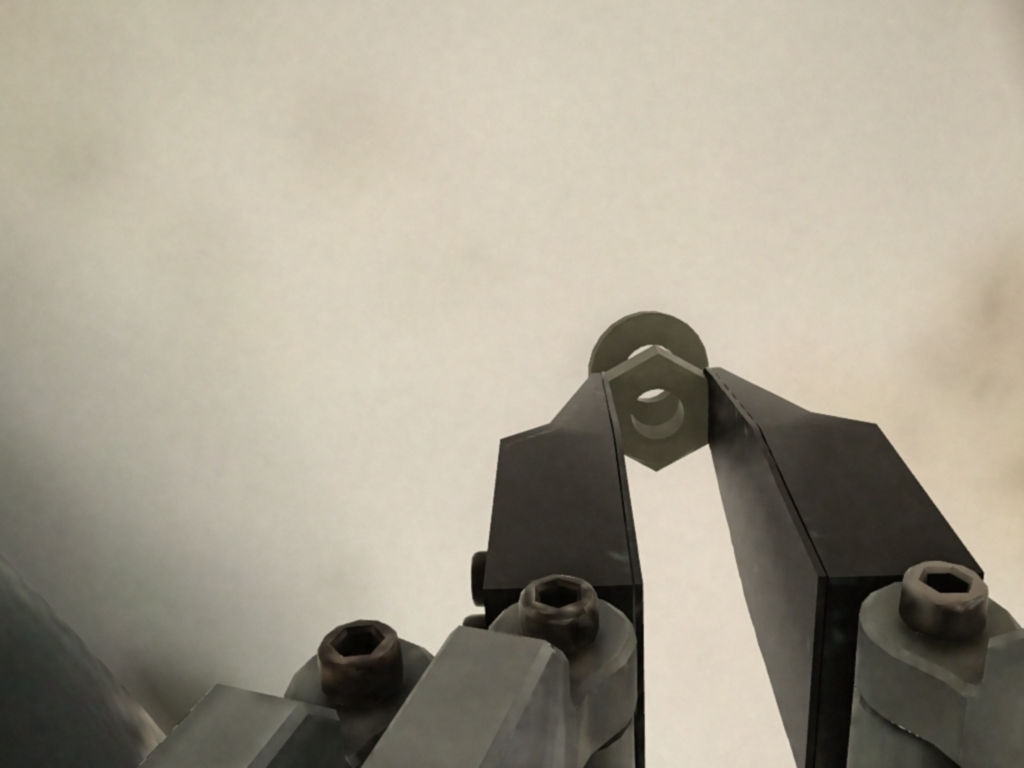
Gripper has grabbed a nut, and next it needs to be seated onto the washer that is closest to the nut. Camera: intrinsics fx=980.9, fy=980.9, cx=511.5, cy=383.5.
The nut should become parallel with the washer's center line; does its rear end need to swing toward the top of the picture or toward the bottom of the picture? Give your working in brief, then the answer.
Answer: Leading end at [653, 400]
10 mm back along its center line: [660, 424]
If it were straight, that would be at [676, 418]
The difference has a component of 5.3 px toward the bottom of the picture
At about 7.73 px/mm, that's 5.3 / 7.73 = 0.7 mm
Its rear end leans asin(0.7 / 10) = 4° that way, so its leading end points toward the top of the picture
Answer: Up
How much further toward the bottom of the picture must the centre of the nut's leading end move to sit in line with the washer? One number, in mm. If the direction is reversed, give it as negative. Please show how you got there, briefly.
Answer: Leading end at [653, 400], washer at [651, 373]
Gap along the axis ≈ 7.6 mm
Pushed straight on, it lands at [637, 389]
Its miss has a component of 14.7 px toward the bottom of the picture
Scale that way ≈ 6.86 px/mm
Offset = 14.7 / 6.86 = 2.1 mm
Answer: -2.1
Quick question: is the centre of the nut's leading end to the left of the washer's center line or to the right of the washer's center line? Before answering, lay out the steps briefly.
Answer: Leading end at [653, 400], washer at [651, 373]
Gap along the axis ≈ 7.6 mm
Pushed straight on, it lands at [637, 389]
Its miss has a component of 13.3 px to the left
Scale that way ≈ 6.78 px/mm
Offset = 13.3 / 6.78 = 2.0 mm
Answer: Left
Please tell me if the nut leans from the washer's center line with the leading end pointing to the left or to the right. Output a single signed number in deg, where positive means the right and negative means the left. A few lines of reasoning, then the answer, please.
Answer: Leading end at [653, 400]
10 mm back along its center line: [660, 424]
If it were straight, that would be at [676, 418]
The difference has a component of 15.5 px to the left
At about 7.68 px/mm, that's 15.5 / 7.68 = 2.0 mm
Its rear end leans asin(2.0 / 10) = 12° that way, so its leading end points to the right
Answer: 12
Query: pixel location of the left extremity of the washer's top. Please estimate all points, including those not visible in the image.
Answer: [591, 375]
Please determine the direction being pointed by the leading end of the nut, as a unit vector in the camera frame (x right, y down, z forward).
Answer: [0.04, -0.28, 0.96]
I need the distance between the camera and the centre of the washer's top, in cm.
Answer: 14.1 cm
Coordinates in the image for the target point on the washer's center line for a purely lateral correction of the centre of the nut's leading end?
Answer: [667, 384]
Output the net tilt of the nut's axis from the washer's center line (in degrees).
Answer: 12 degrees
